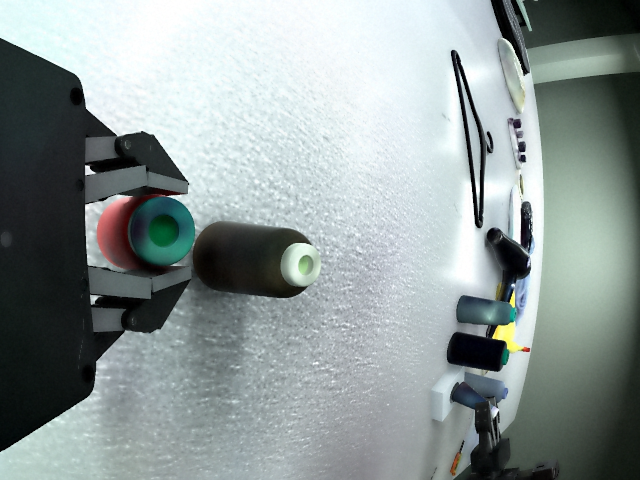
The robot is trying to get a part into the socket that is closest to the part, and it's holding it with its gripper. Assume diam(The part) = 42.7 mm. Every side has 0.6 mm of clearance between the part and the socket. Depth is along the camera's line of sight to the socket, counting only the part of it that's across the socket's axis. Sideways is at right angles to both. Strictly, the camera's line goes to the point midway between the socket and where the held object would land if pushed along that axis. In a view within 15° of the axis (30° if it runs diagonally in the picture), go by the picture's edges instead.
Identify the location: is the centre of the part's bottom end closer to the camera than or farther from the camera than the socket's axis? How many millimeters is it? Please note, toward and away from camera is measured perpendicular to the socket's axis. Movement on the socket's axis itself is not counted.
Hard to tell from this view: somewhere between 13 mm closer and 13 mm farther. I'd look again from closer, or from another side.

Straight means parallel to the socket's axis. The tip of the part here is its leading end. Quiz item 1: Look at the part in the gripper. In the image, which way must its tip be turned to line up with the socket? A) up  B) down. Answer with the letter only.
B

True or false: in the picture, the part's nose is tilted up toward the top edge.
True
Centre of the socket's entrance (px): (454, 392)
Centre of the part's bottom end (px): (457, 390)
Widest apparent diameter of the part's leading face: 22 px
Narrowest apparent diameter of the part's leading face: 5 px
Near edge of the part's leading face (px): (455, 390)
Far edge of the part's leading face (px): (460, 390)
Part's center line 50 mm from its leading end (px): (478, 403)
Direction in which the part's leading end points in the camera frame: [-0.60, -0.29, 0.74]
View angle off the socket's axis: 72 degrees
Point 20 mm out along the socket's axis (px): (463, 395)
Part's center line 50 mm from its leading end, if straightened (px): (481, 396)
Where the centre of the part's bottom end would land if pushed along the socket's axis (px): (454, 389)
